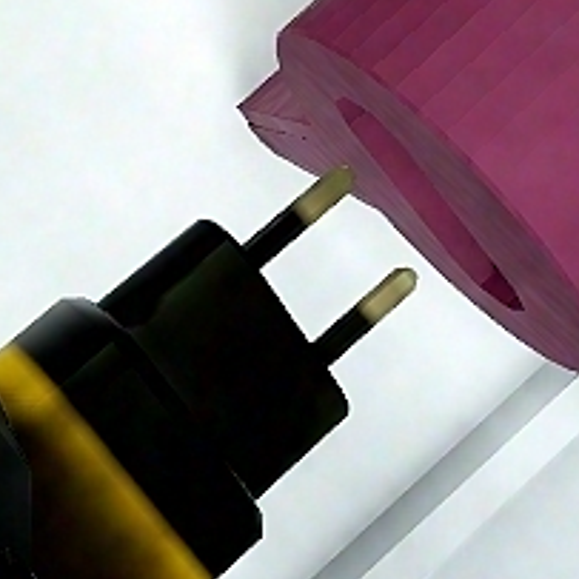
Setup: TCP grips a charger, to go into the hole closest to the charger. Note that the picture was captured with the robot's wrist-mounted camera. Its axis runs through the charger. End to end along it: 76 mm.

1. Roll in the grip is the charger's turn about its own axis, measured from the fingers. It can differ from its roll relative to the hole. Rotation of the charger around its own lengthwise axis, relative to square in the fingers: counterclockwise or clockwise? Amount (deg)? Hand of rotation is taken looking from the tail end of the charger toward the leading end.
clockwise, 5.8 degrees
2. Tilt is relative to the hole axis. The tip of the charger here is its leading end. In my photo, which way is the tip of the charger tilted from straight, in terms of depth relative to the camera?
Away from the camera
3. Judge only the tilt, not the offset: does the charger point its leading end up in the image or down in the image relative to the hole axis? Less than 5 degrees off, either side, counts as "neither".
neither
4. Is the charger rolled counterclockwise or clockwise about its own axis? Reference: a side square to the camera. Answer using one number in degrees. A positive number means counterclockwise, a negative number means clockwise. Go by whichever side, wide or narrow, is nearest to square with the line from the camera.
-29.7
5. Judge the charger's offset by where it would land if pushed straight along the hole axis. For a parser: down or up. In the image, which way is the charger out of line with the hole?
up
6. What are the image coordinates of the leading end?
[382, 223]
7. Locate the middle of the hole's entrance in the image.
[429, 206]
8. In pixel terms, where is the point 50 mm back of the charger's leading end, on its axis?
[97, 472]
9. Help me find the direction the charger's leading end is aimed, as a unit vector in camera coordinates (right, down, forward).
[0.75, -0.63, 0.22]
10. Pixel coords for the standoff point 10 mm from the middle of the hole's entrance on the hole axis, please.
[375, 256]
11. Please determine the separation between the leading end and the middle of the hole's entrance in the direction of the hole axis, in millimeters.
6.3 mm
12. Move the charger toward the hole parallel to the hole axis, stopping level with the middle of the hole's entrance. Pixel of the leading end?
[416, 191]
